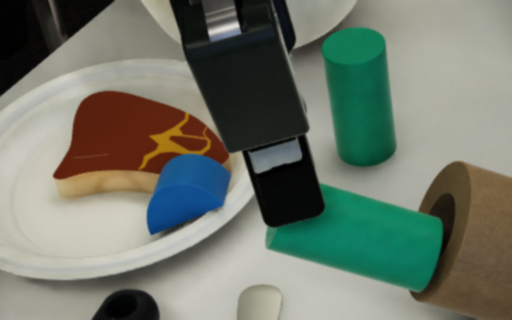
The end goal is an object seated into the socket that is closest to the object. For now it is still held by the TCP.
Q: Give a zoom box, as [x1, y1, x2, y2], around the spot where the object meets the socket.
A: [240, 60, 500, 320]
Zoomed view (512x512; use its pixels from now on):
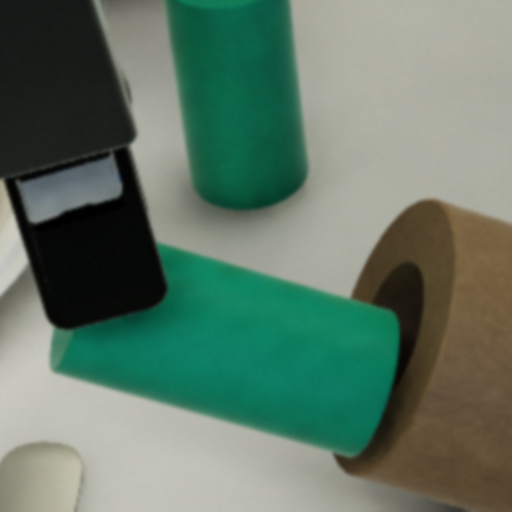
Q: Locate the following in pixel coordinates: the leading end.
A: (371, 384)
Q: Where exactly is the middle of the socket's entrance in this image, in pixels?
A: (388, 335)
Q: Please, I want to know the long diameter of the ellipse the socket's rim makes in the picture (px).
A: 154 px
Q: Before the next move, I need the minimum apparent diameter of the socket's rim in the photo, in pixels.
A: 55 px
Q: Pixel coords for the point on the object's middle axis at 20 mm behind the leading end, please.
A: (270, 355)
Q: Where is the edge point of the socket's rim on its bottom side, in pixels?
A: (365, 409)
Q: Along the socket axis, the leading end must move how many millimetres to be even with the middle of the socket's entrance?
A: 3.0 mm
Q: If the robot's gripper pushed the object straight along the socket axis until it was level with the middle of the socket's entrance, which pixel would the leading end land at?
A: (386, 388)
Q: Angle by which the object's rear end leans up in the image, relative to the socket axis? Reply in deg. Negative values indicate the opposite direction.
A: -1
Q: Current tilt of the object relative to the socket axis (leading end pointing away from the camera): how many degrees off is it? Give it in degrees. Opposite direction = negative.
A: -5
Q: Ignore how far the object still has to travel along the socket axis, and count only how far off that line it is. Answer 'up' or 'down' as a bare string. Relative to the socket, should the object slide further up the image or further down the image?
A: up
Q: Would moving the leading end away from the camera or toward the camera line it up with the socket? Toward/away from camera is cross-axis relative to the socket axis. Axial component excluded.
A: away
